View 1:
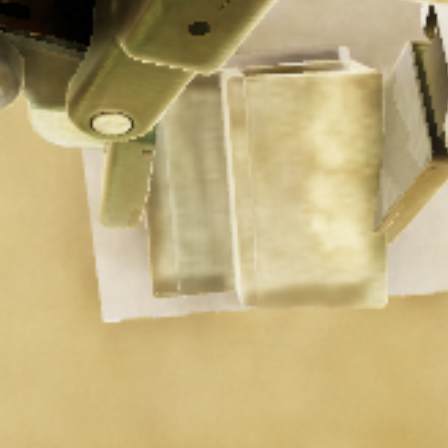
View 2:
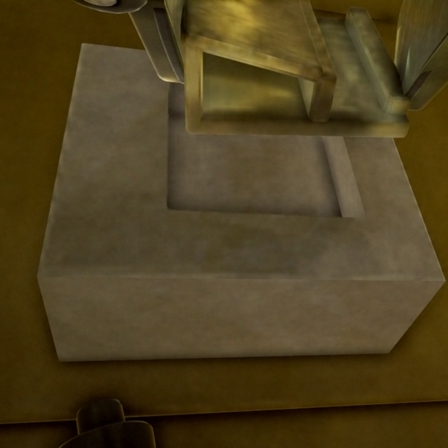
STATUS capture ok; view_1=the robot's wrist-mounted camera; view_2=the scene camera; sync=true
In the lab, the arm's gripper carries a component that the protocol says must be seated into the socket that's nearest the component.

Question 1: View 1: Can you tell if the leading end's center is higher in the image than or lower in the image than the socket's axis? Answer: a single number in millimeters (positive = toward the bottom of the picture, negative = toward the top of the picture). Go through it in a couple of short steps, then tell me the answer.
Leading end at (251, 177), socket at (255, 158)
Gap along the axis ≈ 18.6 mm
Pushed straight in, it lands at (245, 162)
Its miss has a component of 4.1 px toward the bottom of the picture
Scale that way ≈ 4.67 px/mm
Offset = 4.1 / 4.67 = 0.9 mm
Answer: 0.9
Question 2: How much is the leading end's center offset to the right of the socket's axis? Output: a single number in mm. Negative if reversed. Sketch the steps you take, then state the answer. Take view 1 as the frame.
Leading end at (251, 177), socket at (255, 158)
Gap along the axis ≈ 18.6 mm
Pushed straight in, it lands at (245, 162)
Its miss has a component of 9.7 px left
Scale that way ≈ 4.71 px/mm
Offset = 9.7 / 4.71 = 2.1 mm
Answer: -2.1
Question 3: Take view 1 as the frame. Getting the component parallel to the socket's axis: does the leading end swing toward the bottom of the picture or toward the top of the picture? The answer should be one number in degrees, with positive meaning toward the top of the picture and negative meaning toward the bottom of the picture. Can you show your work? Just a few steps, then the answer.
Leading end at (251, 177)
10 mm back along its center line: (260, 191)
If it were straight, that would be at (255, 187)
The difference has a component of 3.8 px toward the bottom of the picture
At about 5.44 px/mm, that's 3.8 / 5.44 = 0.7 mm
Its rear end leans asin(0.7 / 10) = 4° that way, so its leading end points toward the top of the picture
Answer: -4
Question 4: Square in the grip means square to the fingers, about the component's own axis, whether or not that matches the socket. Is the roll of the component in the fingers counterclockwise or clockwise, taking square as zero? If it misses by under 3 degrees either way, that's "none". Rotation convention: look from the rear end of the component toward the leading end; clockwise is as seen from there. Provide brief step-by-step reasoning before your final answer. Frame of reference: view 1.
Across its leading end, its midline runs from (142, 188) to (356, 168)
Square in the fingers, that would run from (141, 171) to (356, 185)
So it's rolled about 10° counterclockwise
Answer: counterclockwise
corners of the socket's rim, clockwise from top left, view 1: (141, 63), (348, 45), (361, 251), (163, 268)
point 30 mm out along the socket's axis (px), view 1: (267, 184)
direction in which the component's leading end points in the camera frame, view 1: [0.00, -0.35, 0.94]
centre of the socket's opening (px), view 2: (261, 143)
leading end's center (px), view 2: (285, 76)
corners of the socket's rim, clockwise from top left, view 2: (168, 76), (330, 94), (366, 218), (166, 209)
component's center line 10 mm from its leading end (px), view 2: (291, 31)
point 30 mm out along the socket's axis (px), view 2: (287, 28)
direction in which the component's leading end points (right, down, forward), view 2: [-0.12, 0.68, 0.72]
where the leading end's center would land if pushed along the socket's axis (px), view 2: (269, 142)
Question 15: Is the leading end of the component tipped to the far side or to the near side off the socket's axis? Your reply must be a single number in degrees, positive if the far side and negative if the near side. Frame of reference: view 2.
-3
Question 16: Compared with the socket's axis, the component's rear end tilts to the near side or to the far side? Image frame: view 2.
far side
